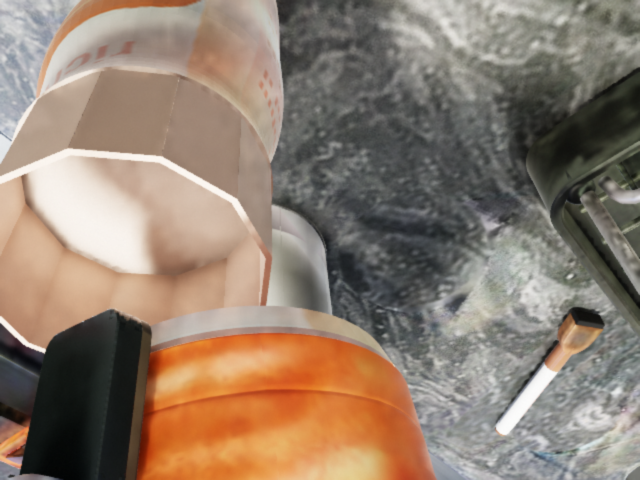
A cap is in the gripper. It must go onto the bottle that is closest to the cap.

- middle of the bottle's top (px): [122, 278]
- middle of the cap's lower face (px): [236, 398]
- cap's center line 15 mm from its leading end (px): [242, 467]
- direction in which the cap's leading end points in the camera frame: [-0.16, -0.74, 0.65]
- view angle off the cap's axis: 62°
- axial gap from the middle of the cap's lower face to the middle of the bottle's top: 20 mm
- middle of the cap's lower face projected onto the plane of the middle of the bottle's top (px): [238, 330]
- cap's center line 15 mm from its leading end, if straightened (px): [233, 461]
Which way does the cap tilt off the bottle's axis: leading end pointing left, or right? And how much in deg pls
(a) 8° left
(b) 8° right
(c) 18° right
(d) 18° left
a
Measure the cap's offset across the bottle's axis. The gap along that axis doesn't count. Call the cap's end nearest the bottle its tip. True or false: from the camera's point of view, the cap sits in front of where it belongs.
False
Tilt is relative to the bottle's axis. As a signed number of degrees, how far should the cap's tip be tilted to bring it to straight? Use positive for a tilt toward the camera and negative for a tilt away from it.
-8°
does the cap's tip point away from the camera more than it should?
no
